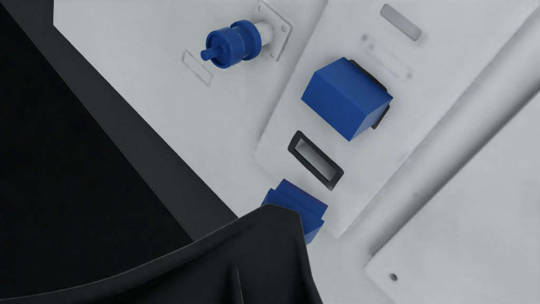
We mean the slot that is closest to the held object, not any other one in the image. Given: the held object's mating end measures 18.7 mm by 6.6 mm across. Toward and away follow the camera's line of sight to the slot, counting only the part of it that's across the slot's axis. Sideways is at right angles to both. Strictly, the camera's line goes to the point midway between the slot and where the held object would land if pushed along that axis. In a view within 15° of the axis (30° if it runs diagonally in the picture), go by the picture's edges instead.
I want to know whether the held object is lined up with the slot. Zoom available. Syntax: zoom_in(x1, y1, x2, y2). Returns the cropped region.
zoom_in(250, 120, 390, 260)
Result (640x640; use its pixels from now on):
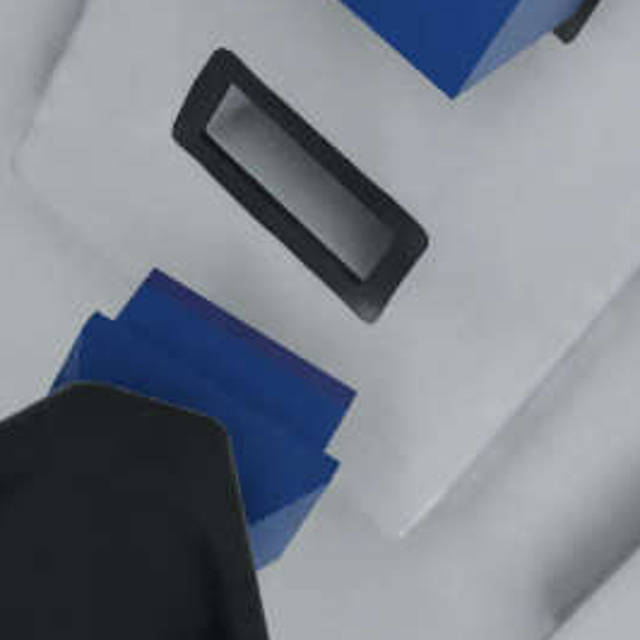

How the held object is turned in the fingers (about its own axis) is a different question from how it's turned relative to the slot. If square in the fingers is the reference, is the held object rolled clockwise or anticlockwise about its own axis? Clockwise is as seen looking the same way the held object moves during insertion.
Anticlockwise

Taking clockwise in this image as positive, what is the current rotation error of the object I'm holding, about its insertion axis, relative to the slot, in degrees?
-4°
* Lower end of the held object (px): (239, 356)
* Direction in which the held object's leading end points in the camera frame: [0.41, -0.46, 0.79]

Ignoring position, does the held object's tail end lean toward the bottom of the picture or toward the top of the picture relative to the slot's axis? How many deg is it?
Down, 12°

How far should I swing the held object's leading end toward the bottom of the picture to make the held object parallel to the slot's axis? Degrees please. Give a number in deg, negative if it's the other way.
12

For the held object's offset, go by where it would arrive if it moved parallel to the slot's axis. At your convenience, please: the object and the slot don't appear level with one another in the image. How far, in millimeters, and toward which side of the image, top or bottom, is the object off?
Toward the bottom, 9 mm

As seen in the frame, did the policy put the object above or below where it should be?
Below
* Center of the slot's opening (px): (294, 184)

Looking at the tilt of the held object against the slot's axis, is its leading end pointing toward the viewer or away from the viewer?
Away

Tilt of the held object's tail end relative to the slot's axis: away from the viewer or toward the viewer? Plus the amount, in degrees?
Toward, 11°
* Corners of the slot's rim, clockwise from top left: (229, 78), (398, 235), (359, 289), (196, 134)
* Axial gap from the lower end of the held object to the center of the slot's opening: 17 mm
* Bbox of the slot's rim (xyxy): [196, 78, 398, 289]
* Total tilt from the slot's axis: 16°
